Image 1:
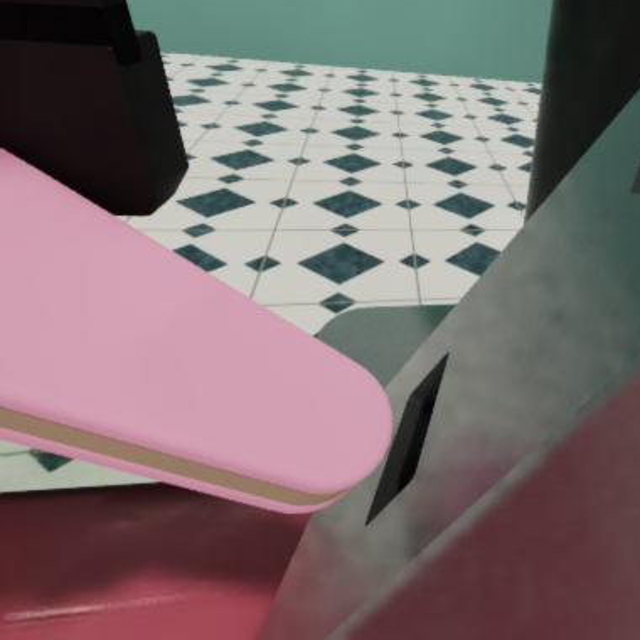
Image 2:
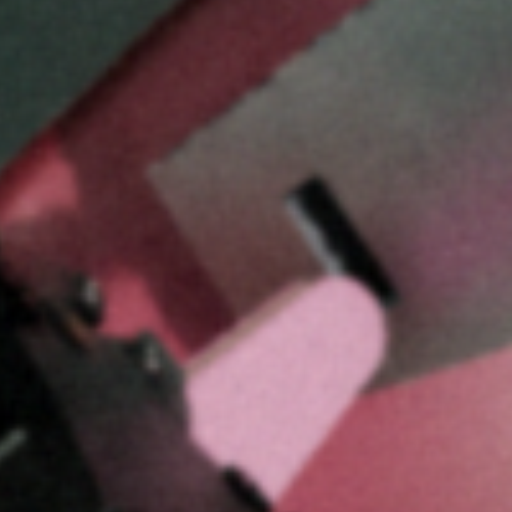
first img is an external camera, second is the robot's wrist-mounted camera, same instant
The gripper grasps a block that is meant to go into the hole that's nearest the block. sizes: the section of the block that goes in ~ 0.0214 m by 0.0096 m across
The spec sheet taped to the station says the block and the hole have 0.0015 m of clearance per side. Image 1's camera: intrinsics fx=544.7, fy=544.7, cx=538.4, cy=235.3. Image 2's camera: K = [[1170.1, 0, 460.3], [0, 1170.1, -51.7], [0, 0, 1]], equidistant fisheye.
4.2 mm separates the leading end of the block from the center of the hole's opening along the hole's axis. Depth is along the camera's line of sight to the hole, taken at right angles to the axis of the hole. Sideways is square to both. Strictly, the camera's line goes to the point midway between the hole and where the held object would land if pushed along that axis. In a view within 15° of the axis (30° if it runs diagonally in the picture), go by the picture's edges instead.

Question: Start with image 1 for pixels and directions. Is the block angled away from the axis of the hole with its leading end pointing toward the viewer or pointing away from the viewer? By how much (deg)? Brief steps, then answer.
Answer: If it were straight, the block would be seen about 78° from end-on
It's seen about 73° from end-on
Its tail end leans 78 - 73 = 5° toward the viewer, so its leading end points away from the viewer
=> 5° away

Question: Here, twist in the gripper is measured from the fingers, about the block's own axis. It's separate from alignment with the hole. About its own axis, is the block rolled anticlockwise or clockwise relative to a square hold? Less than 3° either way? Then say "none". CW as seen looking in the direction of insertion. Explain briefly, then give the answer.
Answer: Across its leading end, its midline runs from (362, 493) to (384, 425)
Square in the fingers, that would run from (365, 490) to (381, 427)
So it's rolled about 10° clockwise
=> clockwise

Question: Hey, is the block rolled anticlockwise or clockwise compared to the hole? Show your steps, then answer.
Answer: Across its leading end, its midline runs from (362, 493) to (384, 425)
Matched to the hole, that would run from (365, 490) to (381, 427)
So it's rolled about 9° clockwise
=> clockwise

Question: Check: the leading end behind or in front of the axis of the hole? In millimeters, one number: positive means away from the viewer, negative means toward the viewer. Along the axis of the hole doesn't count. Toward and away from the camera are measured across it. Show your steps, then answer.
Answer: Image 1: leading end at (374, 457), hole at (411, 429)
Image 2: leading end at (357, 302), hole at (340, 249)
Let g be the gap along the axis, d the offset away from image 1's camera, and s the offset downward in image 1
s ≈ 5.2 mm
In image 1 it looks 2.4 mm out along the axis: 0.97 g + 0.24 d - 0.01 s = 2.4
In image 2 it looks 8.3 mm across the axis (down is positive): -0.74 d + 0.68 s = 8.3
Solving: g = 4.1 mm, d = -6.4 mm
=> -6.4

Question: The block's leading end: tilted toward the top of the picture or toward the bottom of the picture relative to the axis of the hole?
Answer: up

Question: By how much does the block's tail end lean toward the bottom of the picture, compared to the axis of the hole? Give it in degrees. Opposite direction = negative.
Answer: 3
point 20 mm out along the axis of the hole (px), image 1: (285, 360)
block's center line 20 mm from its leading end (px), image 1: (222, 388)
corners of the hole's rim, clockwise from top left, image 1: (450, 348), (414, 478), (362, 530), (409, 395)
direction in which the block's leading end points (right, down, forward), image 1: [0.77, 0.54, 0.34]
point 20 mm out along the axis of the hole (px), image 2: (255, 311)
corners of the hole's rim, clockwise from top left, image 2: (279, 197), (319, 173), (404, 302), (360, 320)
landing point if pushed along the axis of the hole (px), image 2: (373, 289)
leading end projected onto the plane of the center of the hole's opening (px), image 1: (401, 471)
